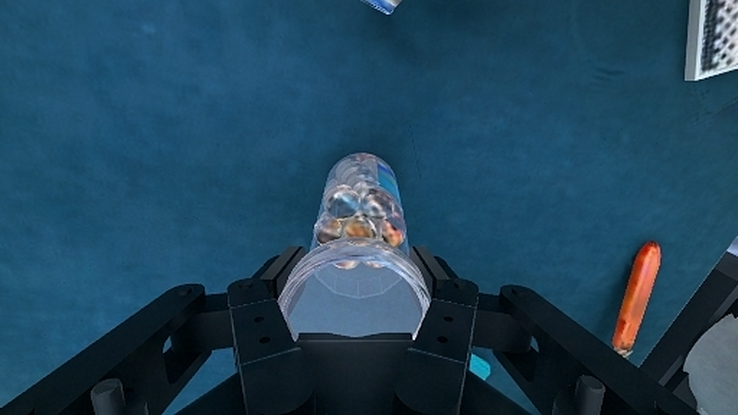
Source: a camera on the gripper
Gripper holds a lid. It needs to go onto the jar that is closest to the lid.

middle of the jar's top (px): [360, 256]
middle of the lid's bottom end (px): [356, 304]
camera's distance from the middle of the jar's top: 15.7 cm
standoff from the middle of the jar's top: 34.2 mm
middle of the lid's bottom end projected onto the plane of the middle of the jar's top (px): [355, 258]

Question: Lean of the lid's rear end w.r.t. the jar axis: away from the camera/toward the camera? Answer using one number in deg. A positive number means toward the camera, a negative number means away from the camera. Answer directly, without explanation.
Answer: 8

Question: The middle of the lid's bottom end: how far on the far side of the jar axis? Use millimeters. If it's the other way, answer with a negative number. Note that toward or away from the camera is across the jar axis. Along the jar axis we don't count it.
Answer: 0.7

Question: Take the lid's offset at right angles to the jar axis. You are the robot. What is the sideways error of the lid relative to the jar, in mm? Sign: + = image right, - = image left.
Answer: -2.1 mm

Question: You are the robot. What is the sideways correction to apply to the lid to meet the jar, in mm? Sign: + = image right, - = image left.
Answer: +2.1 mm
